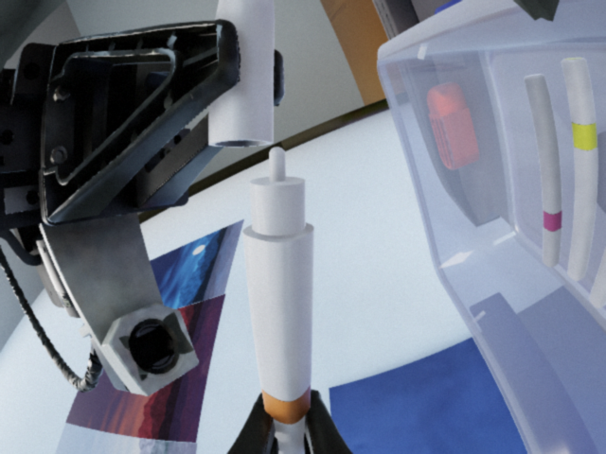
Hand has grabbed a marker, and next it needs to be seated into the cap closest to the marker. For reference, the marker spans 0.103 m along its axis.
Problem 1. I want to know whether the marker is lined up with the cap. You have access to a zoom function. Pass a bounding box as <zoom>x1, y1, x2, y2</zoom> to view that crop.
<zoom>120, 90, 430, 400</zoom>
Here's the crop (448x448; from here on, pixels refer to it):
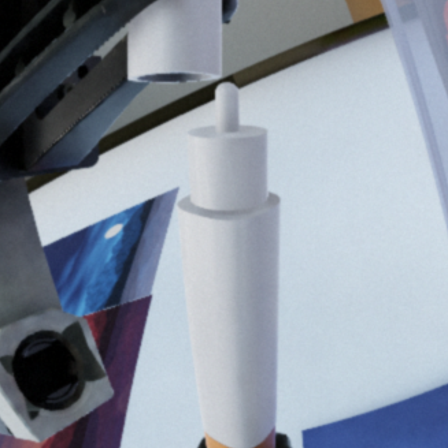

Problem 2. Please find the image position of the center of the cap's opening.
[174, 77]

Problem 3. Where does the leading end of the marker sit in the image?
[226, 81]

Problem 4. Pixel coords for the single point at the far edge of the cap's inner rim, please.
[176, 81]

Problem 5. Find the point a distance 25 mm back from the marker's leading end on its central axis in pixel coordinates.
[231, 262]

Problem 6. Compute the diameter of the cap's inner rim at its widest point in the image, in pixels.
75

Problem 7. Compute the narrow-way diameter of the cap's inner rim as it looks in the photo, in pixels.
9

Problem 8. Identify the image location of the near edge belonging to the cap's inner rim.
[171, 72]

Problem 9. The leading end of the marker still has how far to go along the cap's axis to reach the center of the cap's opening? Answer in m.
0.002 m

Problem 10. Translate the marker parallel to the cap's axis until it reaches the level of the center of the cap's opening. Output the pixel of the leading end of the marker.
[226, 67]

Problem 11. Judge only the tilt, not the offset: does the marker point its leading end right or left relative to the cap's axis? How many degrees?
1° left

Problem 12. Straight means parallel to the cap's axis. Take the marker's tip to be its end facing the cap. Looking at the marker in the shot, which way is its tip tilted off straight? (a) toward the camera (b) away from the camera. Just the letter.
a

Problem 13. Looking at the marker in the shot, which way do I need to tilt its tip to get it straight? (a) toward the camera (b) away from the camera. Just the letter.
b

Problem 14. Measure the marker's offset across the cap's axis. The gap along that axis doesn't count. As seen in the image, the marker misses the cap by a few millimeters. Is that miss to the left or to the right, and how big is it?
To the right, 7 mm

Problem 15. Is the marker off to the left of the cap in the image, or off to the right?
It's off to the right.

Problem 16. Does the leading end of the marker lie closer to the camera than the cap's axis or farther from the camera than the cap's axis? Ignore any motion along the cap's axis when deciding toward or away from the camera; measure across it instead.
Closer

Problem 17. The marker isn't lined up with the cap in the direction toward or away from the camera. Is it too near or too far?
Too near
